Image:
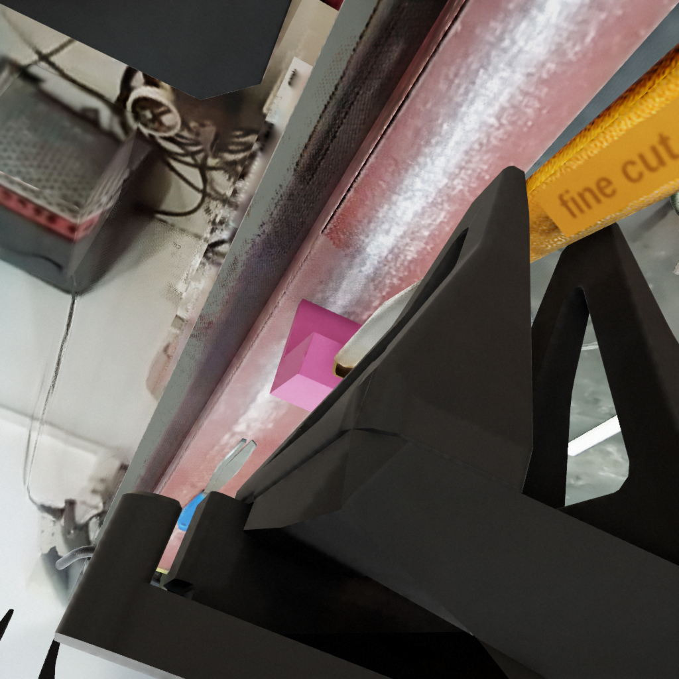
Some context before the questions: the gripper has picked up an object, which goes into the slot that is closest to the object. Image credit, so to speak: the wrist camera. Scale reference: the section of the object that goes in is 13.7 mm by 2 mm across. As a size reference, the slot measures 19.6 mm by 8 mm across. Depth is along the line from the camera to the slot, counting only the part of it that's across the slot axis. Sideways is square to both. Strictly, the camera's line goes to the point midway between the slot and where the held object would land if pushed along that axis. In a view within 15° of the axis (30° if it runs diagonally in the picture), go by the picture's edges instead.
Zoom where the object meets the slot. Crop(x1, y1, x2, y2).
crop(260, 270, 420, 430)
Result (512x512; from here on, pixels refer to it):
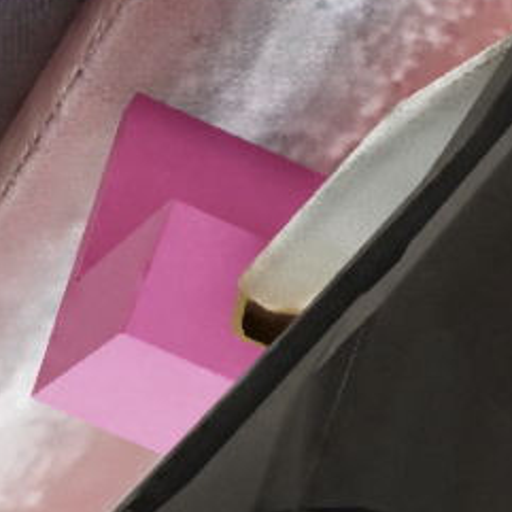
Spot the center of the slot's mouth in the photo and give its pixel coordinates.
(321, 334)
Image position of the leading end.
(262, 300)
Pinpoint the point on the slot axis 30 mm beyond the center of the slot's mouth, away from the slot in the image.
(415, 284)
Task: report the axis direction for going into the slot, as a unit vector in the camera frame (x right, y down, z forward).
[-0.30, 0.22, 0.93]
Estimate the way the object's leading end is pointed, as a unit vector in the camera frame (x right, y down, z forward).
[-0.30, 0.24, 0.92]
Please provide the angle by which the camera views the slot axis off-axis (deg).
22 deg
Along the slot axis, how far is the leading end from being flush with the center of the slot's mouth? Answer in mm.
1.8 mm
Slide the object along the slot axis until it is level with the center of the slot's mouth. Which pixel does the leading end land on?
(258, 303)
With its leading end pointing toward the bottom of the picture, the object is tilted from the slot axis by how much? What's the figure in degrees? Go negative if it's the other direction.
1
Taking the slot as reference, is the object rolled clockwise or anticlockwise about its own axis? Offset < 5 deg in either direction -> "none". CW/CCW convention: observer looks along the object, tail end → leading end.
none
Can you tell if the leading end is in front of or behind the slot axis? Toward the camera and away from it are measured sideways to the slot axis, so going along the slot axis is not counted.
in front
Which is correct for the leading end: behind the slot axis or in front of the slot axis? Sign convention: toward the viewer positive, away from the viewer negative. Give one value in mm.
5.0
